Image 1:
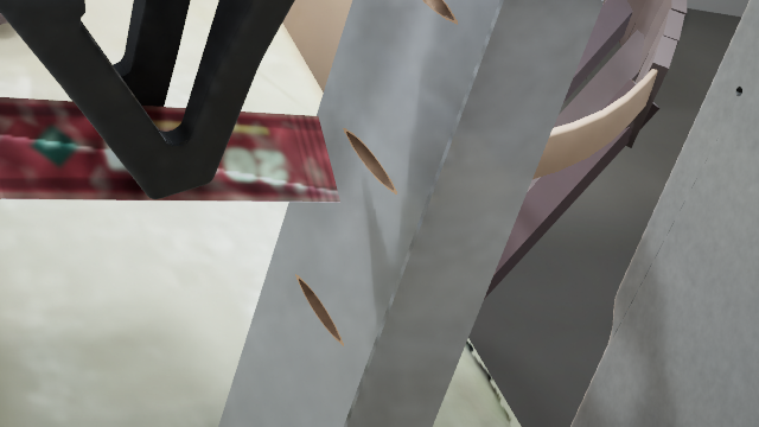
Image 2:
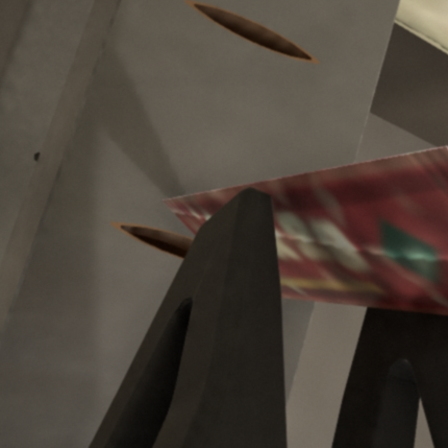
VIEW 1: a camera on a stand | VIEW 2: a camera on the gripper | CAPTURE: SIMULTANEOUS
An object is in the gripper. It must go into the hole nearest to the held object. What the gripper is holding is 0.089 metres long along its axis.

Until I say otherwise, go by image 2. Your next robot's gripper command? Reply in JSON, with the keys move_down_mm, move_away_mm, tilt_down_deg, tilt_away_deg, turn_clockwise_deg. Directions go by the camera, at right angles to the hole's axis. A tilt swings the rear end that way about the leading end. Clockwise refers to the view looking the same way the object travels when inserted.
{"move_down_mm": -0.2, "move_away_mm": -0.1, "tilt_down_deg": -1, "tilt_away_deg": 0, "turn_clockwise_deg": 0}
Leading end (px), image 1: (330,158)
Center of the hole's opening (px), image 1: (369,160)
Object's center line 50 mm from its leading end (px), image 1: (130,151)
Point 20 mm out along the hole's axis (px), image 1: (295,158)
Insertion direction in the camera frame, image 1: [0.85, 0.00, 0.52]
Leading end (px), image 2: (208,248)
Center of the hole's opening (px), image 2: (187,248)
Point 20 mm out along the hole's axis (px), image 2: (226,246)
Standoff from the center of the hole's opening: 10.7 mm
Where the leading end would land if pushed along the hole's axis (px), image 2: (187,249)
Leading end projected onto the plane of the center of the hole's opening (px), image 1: (369,159)
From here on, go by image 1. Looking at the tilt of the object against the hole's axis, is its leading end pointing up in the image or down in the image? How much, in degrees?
Down, 1 degree
